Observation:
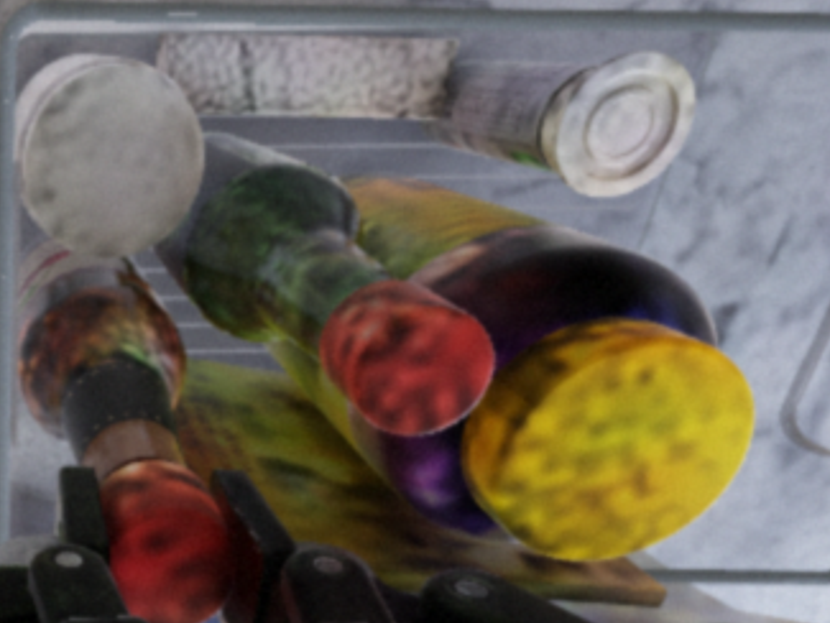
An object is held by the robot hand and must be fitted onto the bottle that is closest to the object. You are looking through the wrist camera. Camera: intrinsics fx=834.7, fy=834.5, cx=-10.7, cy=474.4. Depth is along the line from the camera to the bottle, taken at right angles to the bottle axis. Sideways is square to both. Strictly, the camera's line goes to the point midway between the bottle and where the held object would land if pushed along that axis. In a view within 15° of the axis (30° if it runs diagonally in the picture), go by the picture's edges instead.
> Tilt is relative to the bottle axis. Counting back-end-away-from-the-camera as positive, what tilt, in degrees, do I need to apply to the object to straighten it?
4 degrees
